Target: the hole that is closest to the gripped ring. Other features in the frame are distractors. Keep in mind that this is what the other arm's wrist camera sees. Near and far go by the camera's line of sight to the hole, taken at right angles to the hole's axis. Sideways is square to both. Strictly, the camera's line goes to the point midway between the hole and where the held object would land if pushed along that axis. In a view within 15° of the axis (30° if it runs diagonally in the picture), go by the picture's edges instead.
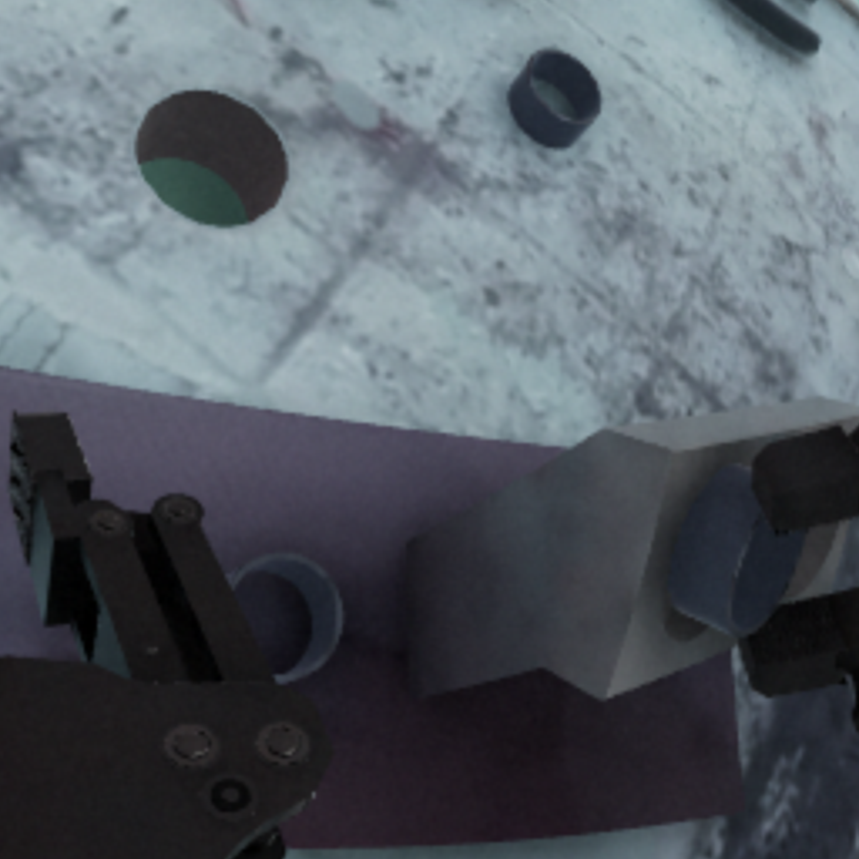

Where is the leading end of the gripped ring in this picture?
(713, 539)
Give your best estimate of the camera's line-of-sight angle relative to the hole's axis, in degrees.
63°
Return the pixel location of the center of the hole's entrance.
(711, 563)
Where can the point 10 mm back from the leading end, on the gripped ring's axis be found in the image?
(752, 554)
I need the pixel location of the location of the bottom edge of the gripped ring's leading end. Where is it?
(681, 612)
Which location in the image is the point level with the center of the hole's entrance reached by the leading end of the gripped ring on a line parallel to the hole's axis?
(711, 538)
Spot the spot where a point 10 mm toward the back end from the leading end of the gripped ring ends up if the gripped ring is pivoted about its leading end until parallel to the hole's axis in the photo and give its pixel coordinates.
(752, 554)
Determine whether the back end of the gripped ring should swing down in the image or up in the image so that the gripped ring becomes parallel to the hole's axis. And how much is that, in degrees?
0°
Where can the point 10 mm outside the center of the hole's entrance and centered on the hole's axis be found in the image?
(750, 578)
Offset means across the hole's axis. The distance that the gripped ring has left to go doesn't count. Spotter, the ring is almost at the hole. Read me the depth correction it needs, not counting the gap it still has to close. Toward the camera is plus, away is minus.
-4.2 mm
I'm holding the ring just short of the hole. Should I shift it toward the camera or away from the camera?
I should shift it away from the camera.
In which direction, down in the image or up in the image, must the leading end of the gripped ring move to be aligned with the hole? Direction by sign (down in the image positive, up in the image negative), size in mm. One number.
4.3
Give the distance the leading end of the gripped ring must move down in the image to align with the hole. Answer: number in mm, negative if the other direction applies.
4.3
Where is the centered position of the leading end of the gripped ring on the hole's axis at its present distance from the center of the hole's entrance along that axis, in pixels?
(712, 563)
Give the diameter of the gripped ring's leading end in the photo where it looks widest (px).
159 px
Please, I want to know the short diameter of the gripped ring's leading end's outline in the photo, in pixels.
63 px
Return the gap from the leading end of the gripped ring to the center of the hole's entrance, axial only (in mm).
0.3 mm
